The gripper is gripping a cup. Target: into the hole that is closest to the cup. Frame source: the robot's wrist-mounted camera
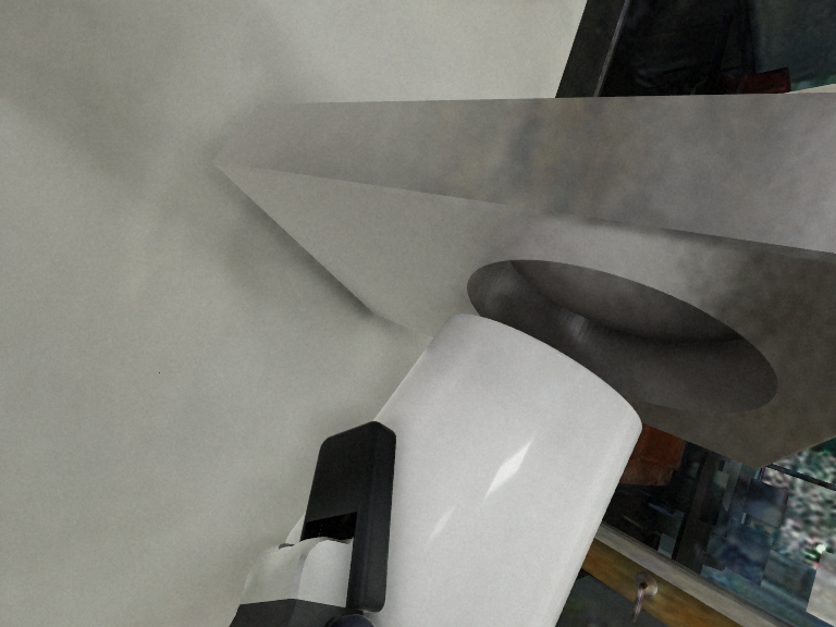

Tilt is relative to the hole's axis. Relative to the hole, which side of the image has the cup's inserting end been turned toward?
Right
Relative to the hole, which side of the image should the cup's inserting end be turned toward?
Left
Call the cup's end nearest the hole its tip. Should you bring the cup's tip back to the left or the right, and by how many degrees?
The left, 5.2°
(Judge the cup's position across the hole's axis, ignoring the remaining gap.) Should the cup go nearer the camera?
Yes
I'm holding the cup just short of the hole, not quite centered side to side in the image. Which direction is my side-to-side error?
Leftward.
